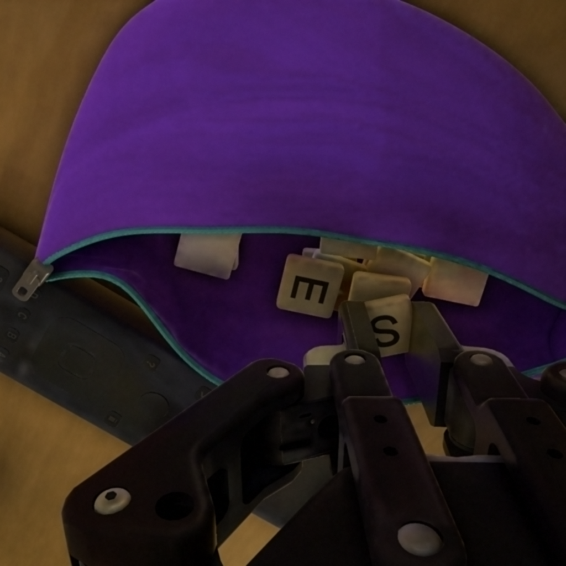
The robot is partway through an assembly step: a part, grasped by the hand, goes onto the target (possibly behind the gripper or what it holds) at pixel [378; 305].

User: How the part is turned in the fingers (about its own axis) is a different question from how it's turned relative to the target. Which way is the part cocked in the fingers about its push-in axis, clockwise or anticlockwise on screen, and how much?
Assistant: anticlockwise, 14°
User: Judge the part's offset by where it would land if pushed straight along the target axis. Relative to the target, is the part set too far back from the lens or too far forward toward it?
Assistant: Too far back from the lens, 3.2 mm.
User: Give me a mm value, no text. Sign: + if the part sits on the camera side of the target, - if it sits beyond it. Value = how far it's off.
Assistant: -3.2
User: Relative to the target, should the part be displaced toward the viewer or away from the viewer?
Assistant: Toward the viewer
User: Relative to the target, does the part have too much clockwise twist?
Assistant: No.
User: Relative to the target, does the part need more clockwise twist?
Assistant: Yes.
